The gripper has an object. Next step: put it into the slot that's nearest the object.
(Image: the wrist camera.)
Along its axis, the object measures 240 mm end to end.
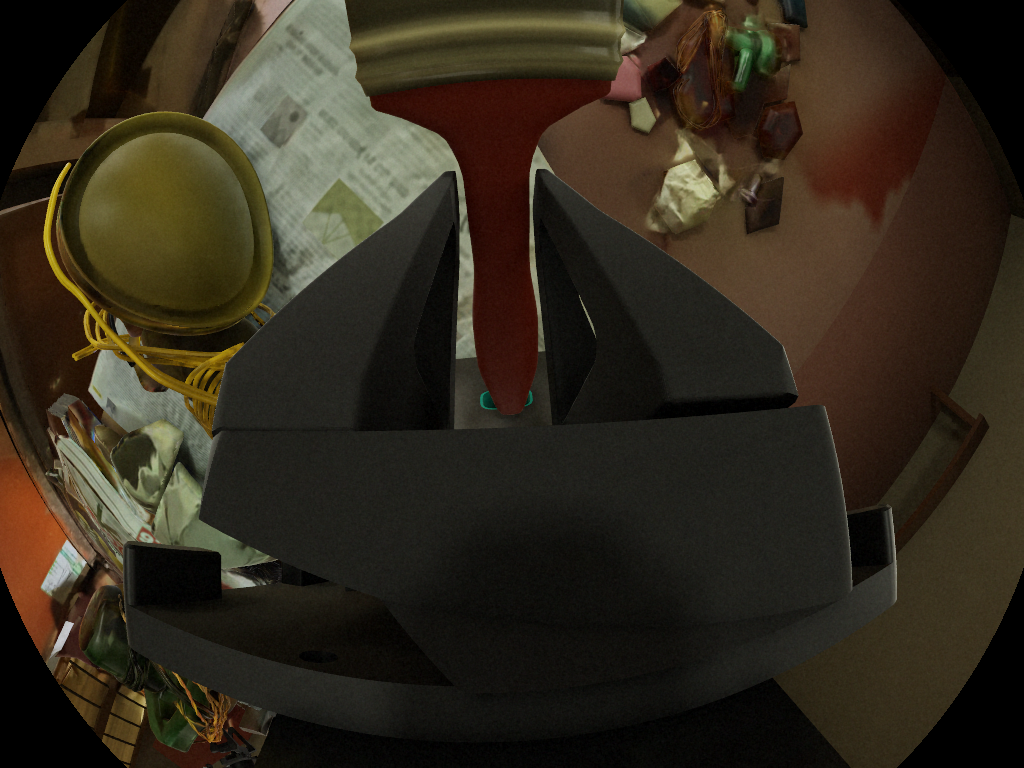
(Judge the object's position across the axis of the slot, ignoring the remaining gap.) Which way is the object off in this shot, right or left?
It's off to the right.

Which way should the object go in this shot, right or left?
It should go left.

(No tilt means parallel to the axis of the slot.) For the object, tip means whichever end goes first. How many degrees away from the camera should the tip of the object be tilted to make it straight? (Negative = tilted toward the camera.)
-8°

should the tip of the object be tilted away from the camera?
no

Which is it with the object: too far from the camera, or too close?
Too close to the camera, 11.2 mm.
